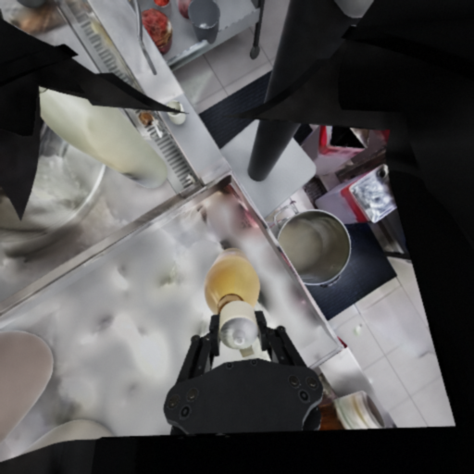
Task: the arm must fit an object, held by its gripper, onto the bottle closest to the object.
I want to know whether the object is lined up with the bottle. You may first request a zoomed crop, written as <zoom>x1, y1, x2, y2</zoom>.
<zoom>190, 260, 290, 360</zoom>
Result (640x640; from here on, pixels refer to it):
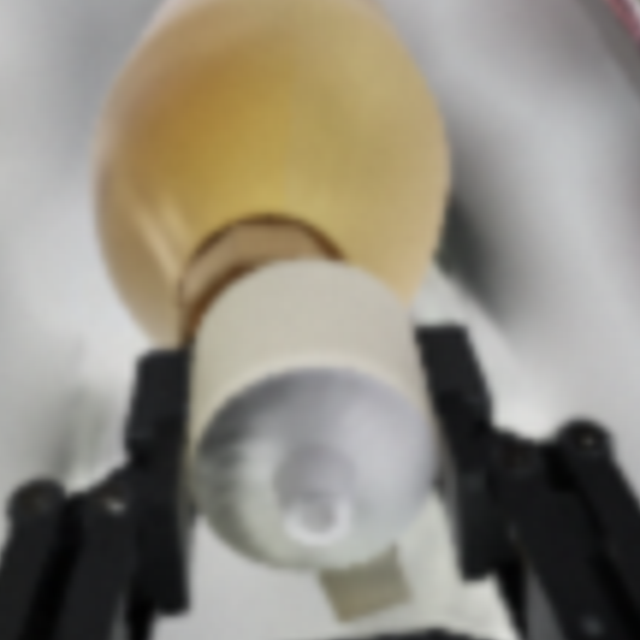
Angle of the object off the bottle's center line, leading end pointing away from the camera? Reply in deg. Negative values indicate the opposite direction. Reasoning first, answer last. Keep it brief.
If it were straight, the object would be seen about 28° from end-on
It's seen about 39° from end-on
Its tail end leans 39 - 28 = 11° farther from the camera, so its leading end points closer to the camera
Answer: -11
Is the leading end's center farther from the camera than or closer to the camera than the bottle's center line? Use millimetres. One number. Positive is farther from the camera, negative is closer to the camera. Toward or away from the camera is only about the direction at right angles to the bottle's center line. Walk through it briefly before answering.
Leading end at [305, 353], bottle at [265, 342]
Gap along the axis ≈ 4.5 mm
Pushed straight on, it lands at [304, 339]
Its miss has a component of 0.9 px closer to the camera
Scale that way ≈ 5.87 px/mm
Offset = 0.9 / 5.87 = 0.2 mm
Answer: -0.2
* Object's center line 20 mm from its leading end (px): [312, 451]
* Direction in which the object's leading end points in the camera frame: [-0.05, -0.21, 0.98]
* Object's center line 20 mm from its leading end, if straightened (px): [311, 426]
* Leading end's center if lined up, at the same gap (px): [265, 357]
